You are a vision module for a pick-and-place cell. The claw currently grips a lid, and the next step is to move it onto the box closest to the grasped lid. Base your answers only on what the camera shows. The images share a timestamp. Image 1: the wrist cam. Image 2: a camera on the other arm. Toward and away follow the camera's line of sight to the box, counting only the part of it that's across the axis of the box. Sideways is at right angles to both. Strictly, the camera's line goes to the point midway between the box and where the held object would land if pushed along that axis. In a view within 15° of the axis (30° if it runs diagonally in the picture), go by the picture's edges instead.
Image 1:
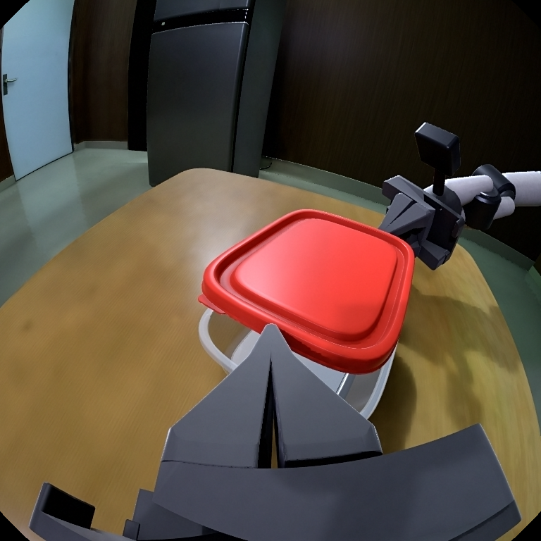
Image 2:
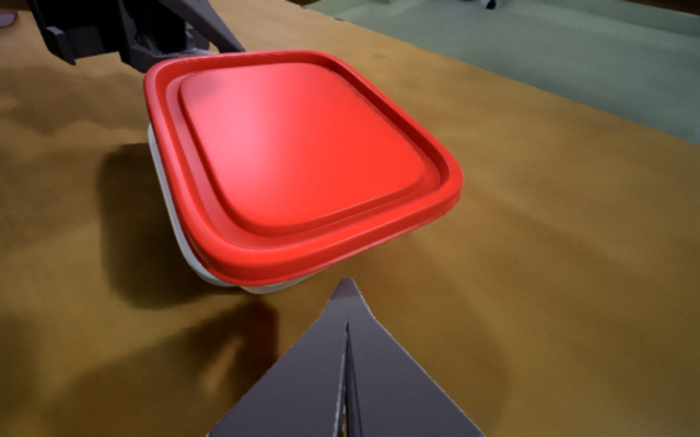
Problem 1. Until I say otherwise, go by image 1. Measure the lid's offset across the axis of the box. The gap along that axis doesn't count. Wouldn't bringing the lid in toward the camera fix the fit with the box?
Yes
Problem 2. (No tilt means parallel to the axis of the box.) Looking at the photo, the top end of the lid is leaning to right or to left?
left
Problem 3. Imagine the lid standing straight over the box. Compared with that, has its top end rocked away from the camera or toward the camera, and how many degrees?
Away from the camera, 3 degrees.
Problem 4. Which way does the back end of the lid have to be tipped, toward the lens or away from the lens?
Toward the lens
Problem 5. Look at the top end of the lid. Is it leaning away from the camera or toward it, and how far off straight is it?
Away from the camera, 3 degrees
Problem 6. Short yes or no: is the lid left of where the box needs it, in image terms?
Yes
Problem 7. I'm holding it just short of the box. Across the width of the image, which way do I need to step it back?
To the right.
